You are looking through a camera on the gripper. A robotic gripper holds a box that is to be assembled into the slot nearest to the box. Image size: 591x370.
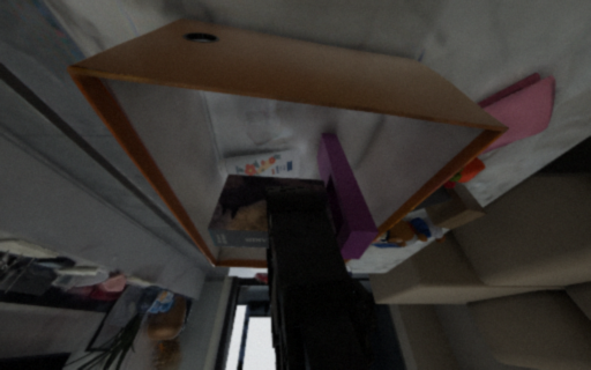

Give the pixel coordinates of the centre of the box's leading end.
[326, 211]
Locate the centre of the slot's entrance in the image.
[332, 203]
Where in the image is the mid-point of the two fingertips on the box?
[279, 206]
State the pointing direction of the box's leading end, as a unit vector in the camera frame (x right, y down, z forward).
[0.99, 0.06, 0.10]
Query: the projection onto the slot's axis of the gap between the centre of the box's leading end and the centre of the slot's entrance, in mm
6.4 mm
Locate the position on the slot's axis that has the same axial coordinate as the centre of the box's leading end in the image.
[325, 203]
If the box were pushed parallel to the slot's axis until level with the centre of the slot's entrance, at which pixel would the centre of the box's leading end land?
[333, 211]
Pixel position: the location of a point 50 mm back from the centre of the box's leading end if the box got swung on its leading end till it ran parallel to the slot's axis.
[267, 208]
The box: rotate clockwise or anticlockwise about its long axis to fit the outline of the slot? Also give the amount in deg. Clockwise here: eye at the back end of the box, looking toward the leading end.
anticlockwise, 2 deg
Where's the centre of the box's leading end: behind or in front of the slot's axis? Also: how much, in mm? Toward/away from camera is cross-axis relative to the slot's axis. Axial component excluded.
Can't tell exactly from this view: somewhere between 12.0 mm in front and 3.0 mm behind. A closer look or another angle would help.
